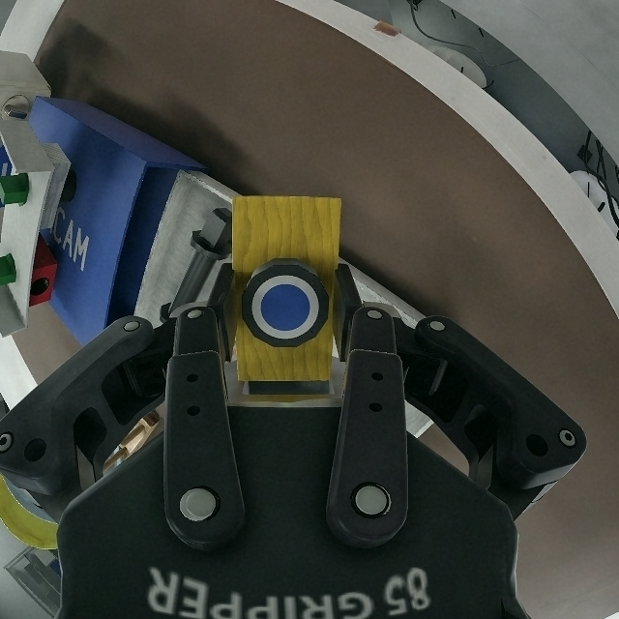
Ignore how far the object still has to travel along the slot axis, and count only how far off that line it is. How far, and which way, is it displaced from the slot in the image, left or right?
2 mm left

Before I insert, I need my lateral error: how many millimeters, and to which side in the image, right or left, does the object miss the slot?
2 mm, left

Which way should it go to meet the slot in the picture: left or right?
Right

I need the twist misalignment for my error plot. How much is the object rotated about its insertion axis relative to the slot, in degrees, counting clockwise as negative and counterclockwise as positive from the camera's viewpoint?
3°

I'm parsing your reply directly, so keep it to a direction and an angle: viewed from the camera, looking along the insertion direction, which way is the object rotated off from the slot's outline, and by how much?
counterclockwise 3°

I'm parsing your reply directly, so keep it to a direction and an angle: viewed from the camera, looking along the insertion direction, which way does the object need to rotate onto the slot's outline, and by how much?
clockwise 3°
